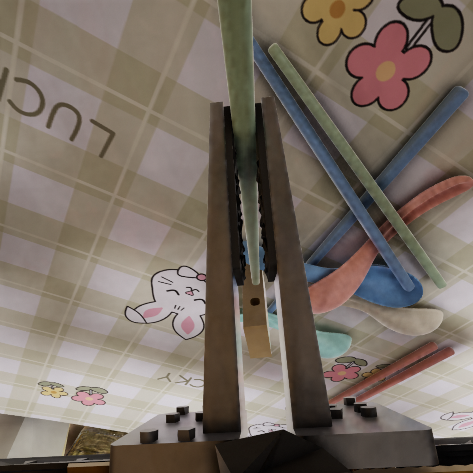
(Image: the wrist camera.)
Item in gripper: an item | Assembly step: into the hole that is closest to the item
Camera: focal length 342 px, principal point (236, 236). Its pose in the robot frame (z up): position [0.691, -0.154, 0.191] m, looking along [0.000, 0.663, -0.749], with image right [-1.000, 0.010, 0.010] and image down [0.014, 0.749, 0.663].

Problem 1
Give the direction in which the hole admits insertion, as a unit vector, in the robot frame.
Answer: [-0.14, 0.99, 0.00]
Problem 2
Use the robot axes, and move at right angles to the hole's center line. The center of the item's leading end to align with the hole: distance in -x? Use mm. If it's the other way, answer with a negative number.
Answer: -3
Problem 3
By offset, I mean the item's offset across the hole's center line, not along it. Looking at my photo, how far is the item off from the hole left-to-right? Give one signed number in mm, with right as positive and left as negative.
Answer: +3 mm
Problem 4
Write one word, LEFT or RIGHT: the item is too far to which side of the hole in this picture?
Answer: RIGHT
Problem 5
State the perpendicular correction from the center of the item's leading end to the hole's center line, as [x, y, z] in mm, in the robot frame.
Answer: [2.6, 0.4, 2.0]
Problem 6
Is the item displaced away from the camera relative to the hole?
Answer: Yes
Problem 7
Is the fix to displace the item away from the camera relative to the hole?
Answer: No
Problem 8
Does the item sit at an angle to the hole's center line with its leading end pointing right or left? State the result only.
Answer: Left
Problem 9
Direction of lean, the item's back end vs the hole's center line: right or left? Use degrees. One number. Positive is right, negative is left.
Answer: +2
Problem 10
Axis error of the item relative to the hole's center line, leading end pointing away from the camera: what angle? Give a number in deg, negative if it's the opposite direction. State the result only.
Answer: +21
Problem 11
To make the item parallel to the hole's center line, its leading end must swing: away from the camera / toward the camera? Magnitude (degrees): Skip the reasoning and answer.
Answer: Toward, 21°
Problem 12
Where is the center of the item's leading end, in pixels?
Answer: (255, 282)
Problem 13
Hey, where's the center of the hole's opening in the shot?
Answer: (255, 301)
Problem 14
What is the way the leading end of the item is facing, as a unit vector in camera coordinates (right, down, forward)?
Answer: [0.08, 0.46, 0.88]
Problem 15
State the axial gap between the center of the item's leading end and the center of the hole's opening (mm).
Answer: 18 mm
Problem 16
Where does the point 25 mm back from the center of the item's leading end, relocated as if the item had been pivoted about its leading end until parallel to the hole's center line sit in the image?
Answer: (251, 254)
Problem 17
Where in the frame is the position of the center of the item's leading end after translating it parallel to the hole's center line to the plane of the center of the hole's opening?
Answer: (258, 298)
